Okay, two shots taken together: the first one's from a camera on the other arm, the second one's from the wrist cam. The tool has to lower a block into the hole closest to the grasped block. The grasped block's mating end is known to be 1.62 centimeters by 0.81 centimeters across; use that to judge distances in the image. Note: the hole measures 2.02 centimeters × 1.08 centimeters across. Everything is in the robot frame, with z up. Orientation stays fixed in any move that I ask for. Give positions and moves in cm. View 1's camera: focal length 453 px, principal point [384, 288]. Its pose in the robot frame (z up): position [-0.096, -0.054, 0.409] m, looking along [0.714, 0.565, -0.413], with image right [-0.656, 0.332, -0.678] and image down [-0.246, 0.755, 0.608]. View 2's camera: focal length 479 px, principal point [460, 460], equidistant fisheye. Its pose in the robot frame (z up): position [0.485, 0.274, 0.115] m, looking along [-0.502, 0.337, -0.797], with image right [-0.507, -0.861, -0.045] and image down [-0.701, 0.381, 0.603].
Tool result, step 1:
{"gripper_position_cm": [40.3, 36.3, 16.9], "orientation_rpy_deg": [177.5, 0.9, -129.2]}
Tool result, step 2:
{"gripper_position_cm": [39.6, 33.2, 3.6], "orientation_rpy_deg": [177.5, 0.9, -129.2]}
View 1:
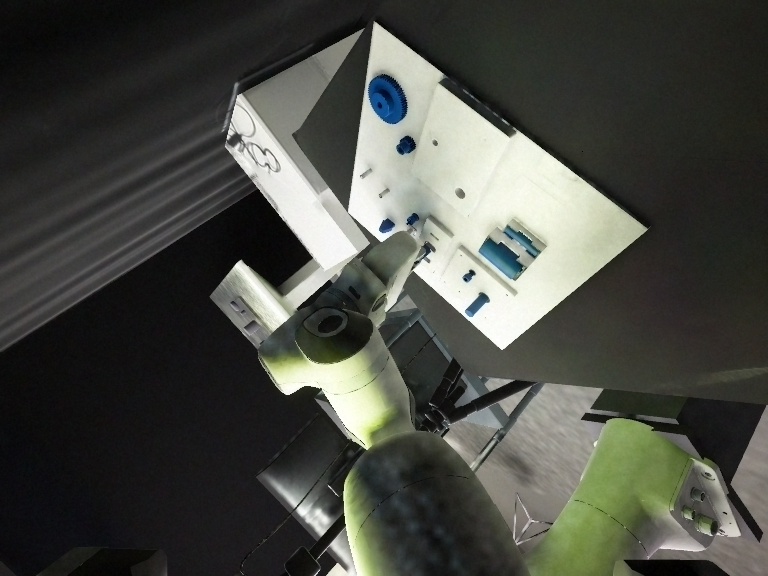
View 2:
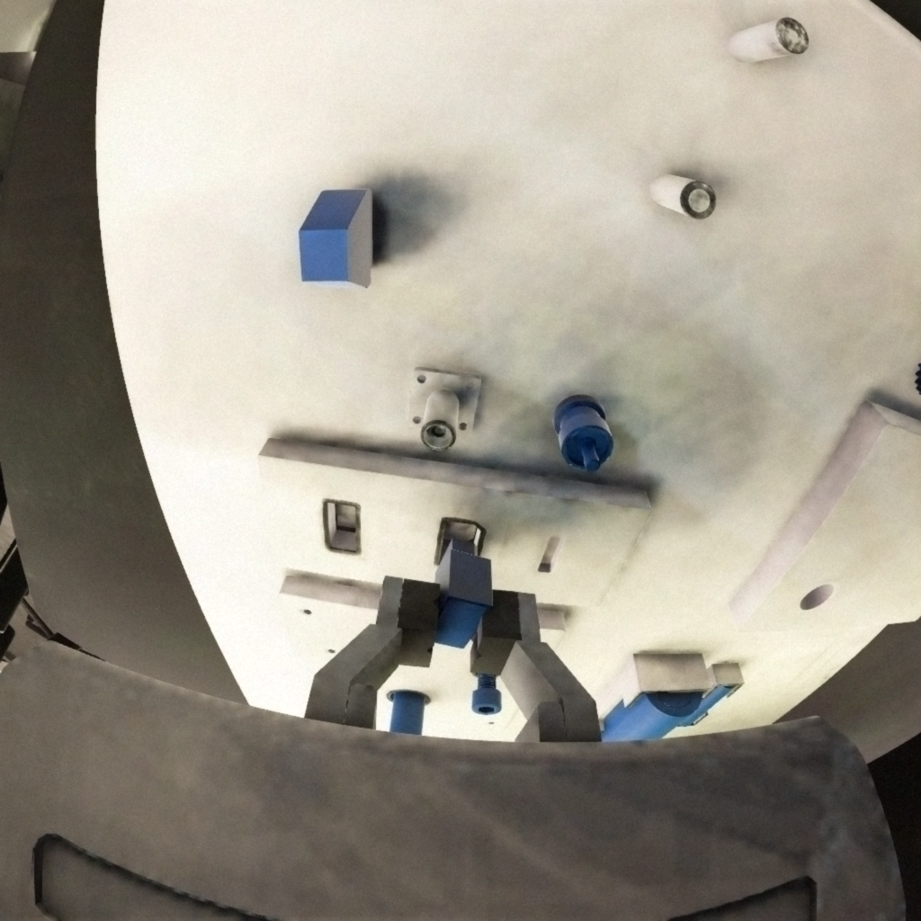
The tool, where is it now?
[39.6, 33.2, 3.6]
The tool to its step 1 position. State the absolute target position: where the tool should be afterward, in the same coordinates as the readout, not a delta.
[40.3, 36.3, 16.9]
